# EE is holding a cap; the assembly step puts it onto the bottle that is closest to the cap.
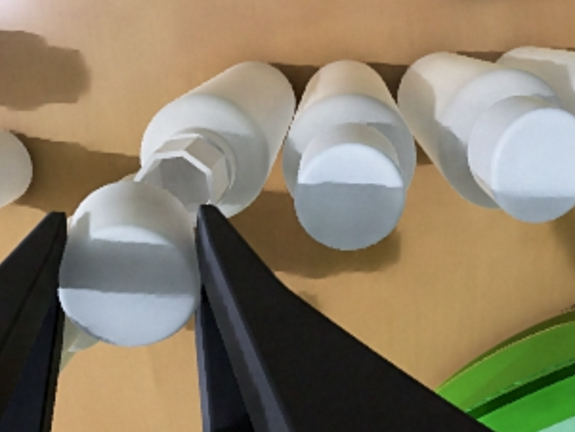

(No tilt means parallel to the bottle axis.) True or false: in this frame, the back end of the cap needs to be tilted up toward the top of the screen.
True
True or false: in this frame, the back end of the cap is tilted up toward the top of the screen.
False
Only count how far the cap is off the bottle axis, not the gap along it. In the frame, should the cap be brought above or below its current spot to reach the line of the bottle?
Above
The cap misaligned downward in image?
Yes
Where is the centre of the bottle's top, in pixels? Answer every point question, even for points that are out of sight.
(174, 190)
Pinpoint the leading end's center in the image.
(132, 236)
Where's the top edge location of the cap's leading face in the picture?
(131, 179)
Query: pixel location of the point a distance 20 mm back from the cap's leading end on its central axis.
(129, 284)
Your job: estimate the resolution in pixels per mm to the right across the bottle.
4.2
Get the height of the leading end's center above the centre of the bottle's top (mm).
19 mm
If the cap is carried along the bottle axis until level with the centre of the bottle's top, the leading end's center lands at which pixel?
(159, 207)
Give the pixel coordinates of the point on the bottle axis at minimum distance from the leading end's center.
(148, 218)
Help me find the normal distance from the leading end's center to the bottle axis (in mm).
6 mm
